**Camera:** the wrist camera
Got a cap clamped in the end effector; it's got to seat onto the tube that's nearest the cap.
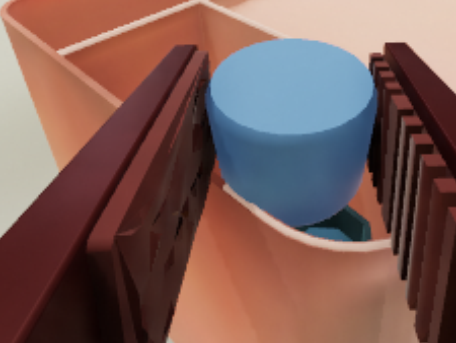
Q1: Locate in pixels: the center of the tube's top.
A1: (326, 236)
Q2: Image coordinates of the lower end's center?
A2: (292, 170)
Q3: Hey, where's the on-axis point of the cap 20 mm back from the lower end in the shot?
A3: (292, 83)
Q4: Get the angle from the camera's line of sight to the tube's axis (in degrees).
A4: 36 deg
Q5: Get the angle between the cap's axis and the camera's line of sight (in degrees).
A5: 43 deg
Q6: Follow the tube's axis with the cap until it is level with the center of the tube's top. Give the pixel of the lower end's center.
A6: (292, 238)
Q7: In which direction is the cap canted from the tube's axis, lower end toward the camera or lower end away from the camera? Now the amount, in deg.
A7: away, 1 deg
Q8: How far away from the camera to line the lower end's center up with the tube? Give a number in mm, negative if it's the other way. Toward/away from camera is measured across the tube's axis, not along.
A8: +0.7
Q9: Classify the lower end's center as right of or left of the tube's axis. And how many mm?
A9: left, 7.1 mm
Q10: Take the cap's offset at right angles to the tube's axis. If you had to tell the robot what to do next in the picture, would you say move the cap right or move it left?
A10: I'd say move it right.
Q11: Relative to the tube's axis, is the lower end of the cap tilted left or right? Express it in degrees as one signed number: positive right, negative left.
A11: 0
